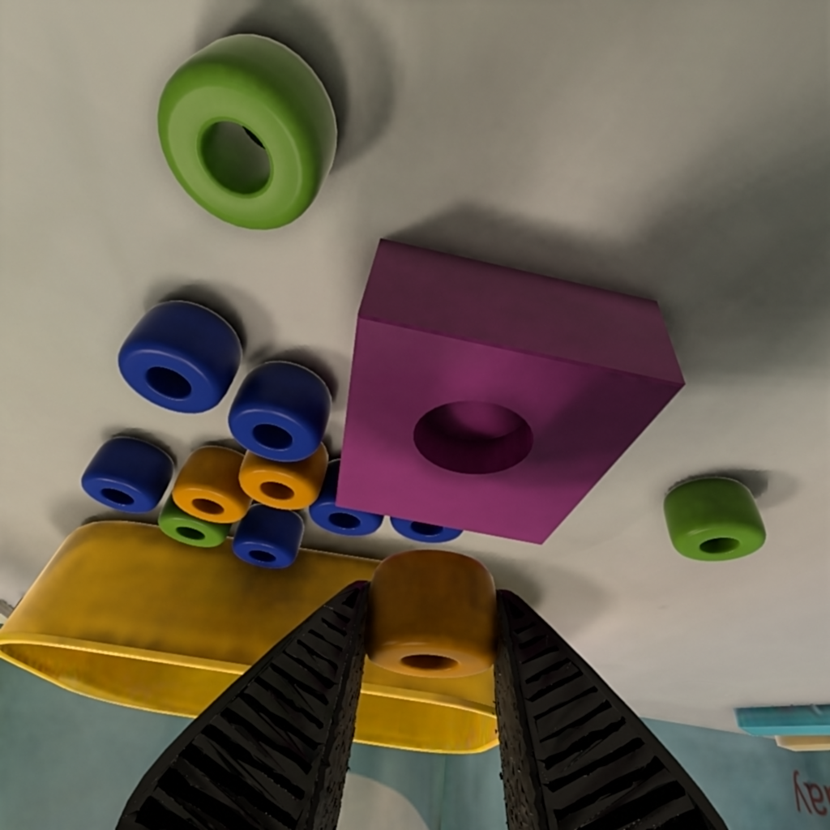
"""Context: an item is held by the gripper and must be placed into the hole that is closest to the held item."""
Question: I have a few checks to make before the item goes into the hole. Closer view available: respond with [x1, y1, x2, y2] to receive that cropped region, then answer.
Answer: [240, 290, 700, 750]
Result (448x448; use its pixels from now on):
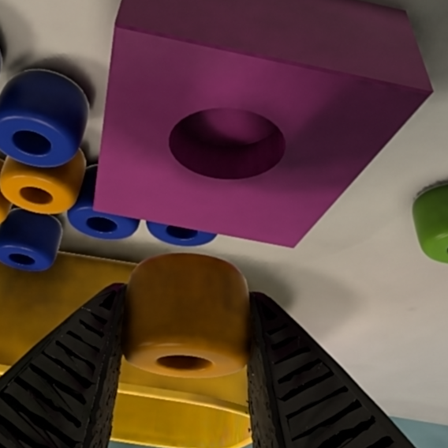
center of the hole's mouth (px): [226, 146]
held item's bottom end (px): [188, 275]
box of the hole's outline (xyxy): [168, 107, 285, 179]
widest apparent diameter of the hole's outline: 117 px
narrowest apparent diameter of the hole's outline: 71 px
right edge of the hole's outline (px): [285, 151]
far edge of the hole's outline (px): [222, 179]
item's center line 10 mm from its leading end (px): [186, 318]
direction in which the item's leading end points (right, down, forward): [0.06, -0.75, 0.65]
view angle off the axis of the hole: 52°
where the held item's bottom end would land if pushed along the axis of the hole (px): [197, 175]
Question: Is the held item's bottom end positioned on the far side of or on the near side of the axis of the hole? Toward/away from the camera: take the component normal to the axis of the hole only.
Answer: far side
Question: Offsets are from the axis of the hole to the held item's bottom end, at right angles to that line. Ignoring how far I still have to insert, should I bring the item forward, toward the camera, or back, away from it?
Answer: I should bring it forward.
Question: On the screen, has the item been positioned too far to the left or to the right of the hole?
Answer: It has been positioned too far to the left.
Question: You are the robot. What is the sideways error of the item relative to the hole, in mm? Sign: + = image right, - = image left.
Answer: -7.1 mm
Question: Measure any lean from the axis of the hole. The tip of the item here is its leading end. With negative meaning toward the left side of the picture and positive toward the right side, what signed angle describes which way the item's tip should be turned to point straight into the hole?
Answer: +3°
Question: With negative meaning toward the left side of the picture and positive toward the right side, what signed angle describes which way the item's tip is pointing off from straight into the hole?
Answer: -3°
